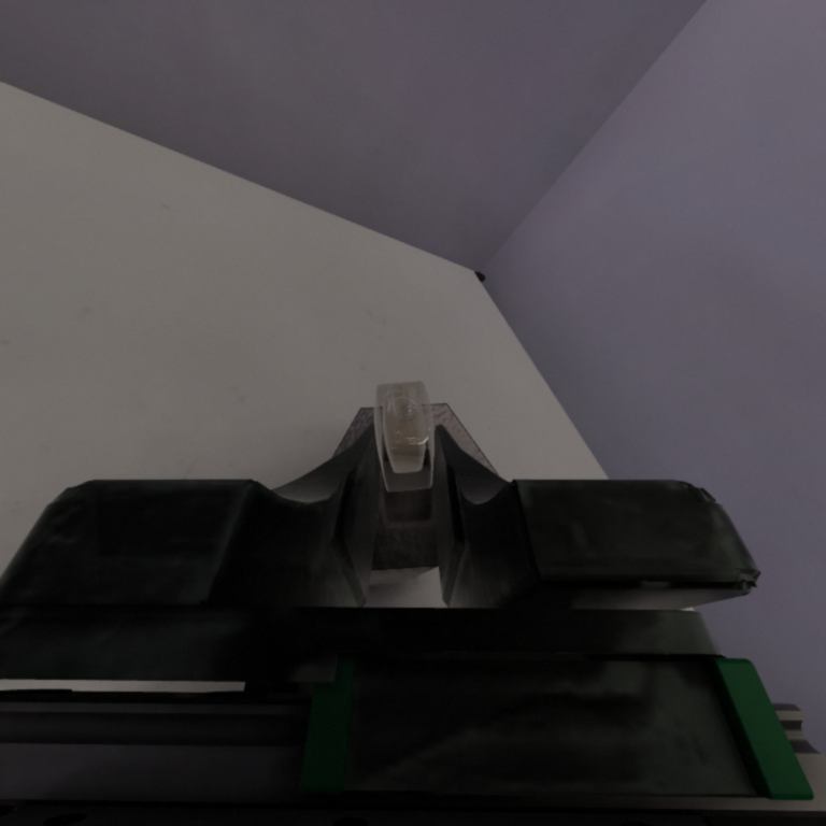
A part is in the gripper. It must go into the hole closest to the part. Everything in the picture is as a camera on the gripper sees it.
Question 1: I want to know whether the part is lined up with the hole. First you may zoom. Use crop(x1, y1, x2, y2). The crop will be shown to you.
crop(330, 380, 520, 570)
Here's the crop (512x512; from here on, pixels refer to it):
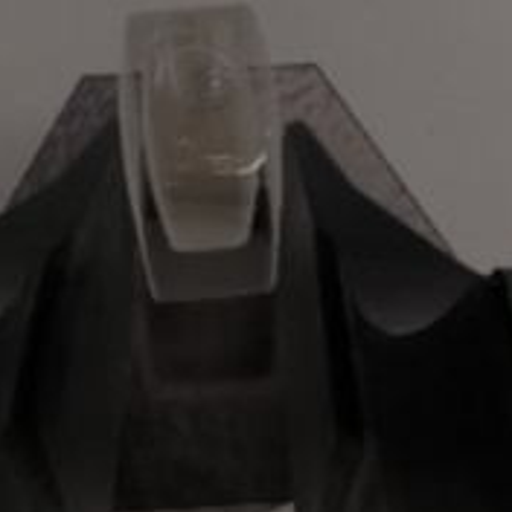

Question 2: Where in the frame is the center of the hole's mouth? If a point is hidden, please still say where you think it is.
(210, 272)

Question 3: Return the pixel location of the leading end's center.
(205, 204)

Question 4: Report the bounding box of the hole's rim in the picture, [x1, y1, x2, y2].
[139, 168, 285, 384]

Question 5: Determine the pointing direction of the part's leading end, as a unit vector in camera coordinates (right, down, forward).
[0.02, 0.54, 0.84]

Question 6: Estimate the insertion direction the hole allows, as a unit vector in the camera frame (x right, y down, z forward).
[-0.01, 0.30, 0.95]

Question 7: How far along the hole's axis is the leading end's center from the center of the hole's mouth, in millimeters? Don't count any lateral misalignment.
Unclear when looking along the axis: roughly 0 to 9 mm. A side view would settle it.

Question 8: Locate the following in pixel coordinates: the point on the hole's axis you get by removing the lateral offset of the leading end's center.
(210, 269)

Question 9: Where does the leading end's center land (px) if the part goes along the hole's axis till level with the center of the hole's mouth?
(205, 209)

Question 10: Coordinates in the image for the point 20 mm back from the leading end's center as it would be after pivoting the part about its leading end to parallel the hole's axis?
(204, 178)

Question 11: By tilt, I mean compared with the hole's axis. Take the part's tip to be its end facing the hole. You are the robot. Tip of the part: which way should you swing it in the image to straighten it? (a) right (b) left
b

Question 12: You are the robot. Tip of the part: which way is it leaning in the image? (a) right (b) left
a

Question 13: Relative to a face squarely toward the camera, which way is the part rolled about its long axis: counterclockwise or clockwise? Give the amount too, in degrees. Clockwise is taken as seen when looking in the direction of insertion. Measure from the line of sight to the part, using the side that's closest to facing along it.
counterclockwise, 0.9 degrees

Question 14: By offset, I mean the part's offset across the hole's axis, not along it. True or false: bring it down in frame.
True

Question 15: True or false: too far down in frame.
False

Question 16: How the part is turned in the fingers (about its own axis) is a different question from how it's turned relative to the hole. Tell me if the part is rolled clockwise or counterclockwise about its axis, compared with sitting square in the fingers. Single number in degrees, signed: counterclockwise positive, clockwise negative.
+5.8

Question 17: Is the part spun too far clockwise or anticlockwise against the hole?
anticlockwise

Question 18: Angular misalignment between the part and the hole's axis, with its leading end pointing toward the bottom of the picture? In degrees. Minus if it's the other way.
+15.4

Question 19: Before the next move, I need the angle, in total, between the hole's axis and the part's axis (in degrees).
15.5 degrees
